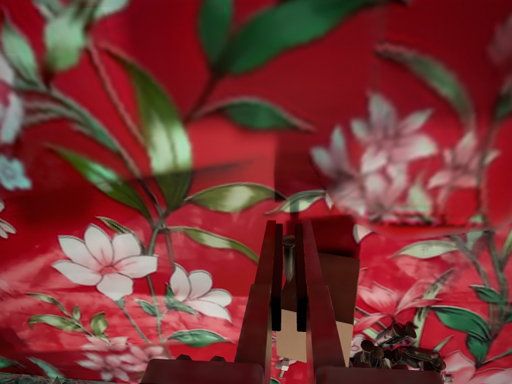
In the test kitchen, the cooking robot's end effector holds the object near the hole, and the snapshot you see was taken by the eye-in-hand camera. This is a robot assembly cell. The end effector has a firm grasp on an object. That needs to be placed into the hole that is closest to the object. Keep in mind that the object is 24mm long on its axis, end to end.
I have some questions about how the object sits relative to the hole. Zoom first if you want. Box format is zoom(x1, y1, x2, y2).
zoom(240, 200, 350, 310)
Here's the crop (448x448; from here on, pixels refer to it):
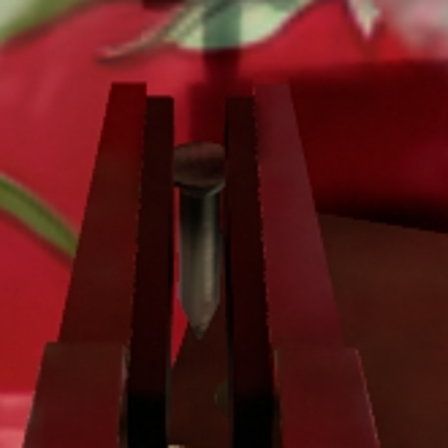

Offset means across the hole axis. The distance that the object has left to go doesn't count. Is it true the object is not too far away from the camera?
No

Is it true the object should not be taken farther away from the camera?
Yes

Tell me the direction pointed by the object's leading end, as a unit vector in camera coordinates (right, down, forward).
[0.04, 0.88, 0.47]

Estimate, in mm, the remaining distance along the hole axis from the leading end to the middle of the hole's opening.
2.9 mm

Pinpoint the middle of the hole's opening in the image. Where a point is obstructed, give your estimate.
(250, 398)

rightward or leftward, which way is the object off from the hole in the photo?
leftward

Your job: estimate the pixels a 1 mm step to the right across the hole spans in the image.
9.1

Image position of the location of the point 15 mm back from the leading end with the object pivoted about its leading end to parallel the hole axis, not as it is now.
(198, 234)

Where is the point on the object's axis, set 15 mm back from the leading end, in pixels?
(199, 232)

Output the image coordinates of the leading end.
(199, 337)

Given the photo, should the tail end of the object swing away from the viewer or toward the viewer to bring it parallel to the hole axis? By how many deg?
toward, 1 degree

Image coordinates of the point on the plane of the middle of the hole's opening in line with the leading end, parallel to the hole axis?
(199, 356)
